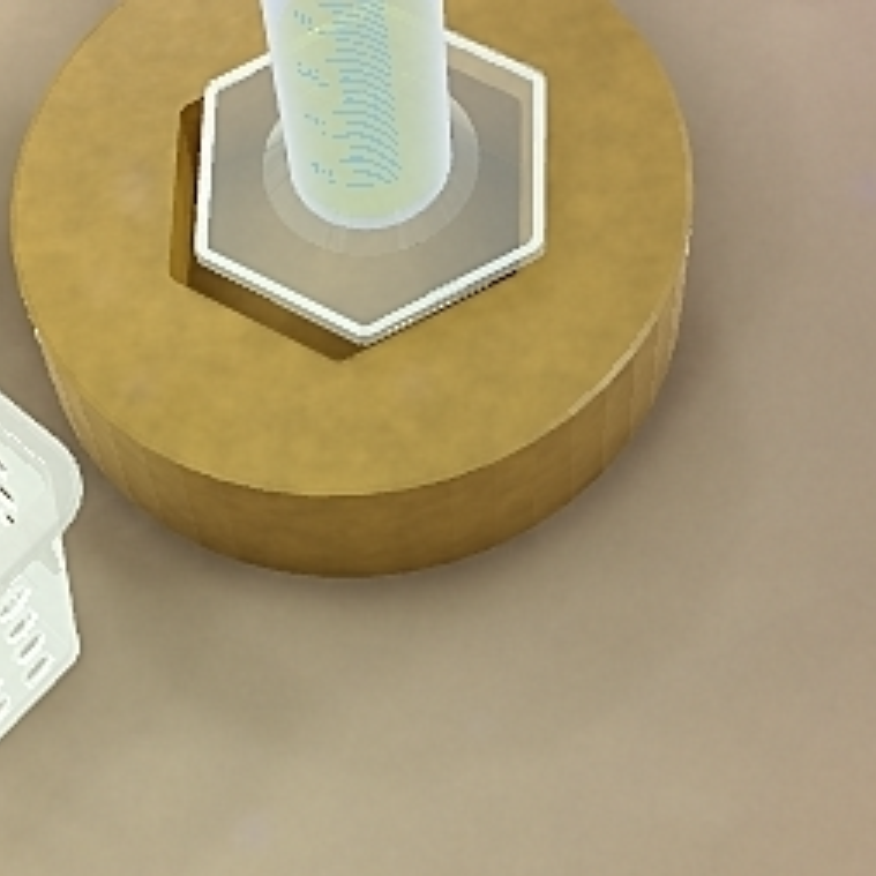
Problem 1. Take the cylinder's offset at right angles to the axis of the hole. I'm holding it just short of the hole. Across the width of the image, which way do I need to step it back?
To the left.
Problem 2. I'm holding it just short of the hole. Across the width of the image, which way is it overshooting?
To the right.
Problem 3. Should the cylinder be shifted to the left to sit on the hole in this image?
Yes
